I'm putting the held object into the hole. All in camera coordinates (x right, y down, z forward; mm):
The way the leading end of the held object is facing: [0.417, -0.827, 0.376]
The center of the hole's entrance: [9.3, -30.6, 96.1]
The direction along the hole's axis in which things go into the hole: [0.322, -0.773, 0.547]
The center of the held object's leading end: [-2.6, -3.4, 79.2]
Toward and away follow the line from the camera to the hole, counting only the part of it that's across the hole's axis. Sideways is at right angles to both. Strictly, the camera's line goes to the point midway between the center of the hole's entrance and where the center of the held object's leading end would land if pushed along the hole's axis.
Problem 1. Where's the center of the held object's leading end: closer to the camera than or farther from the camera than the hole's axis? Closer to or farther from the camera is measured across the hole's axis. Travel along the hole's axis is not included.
Farther

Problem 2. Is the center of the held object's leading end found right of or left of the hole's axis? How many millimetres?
Left, 0.4 mm

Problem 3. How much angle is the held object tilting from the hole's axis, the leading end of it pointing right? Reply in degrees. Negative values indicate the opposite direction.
+3

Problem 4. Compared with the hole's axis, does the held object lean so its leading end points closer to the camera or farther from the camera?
Closer
